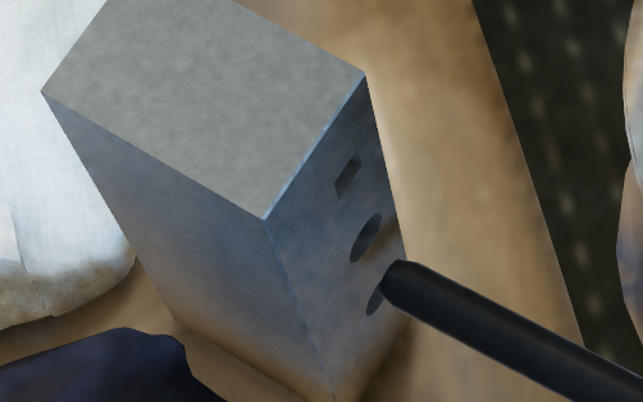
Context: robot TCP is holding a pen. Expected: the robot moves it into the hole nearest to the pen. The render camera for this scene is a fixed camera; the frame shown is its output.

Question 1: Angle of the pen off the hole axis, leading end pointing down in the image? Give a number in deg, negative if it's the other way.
2

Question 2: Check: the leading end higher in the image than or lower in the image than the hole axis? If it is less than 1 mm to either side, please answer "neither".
lower

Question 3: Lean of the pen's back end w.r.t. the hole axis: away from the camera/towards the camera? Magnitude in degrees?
towards, 7 deg

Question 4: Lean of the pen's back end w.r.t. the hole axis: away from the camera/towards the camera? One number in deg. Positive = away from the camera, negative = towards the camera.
-7
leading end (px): (391, 277)
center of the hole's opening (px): (365, 238)
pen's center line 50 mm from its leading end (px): (594, 383)
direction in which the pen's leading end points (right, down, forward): [-0.80, -0.40, 0.45]
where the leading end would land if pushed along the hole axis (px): (356, 257)
